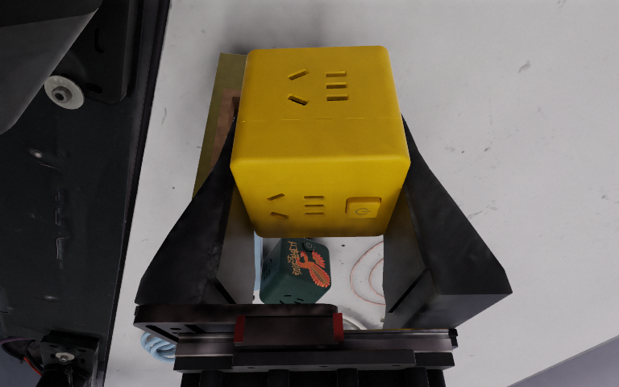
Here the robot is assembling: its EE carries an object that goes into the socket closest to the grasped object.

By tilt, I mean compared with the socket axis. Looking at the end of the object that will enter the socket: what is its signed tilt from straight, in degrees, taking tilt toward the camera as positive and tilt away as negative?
6°
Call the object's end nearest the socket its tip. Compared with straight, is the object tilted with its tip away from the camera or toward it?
It's tilted with its tip toward the camera.
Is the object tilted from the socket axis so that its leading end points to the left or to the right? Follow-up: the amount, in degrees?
Right, 8°
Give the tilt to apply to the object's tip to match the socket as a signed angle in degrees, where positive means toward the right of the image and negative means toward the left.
-8°
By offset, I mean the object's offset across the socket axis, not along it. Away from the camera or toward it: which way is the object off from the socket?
toward
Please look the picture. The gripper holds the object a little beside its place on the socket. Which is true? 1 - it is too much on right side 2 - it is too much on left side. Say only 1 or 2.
1
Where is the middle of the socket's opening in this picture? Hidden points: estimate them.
(280, 141)
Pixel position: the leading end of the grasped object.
(319, 186)
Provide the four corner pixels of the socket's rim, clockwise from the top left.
(232, 96), (333, 104), (334, 192), (218, 184)
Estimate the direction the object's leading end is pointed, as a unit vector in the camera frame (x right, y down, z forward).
[0.03, 0.53, 0.85]
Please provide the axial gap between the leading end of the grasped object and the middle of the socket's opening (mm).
10.9 mm
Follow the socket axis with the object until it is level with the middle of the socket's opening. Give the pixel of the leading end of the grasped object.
(317, 195)
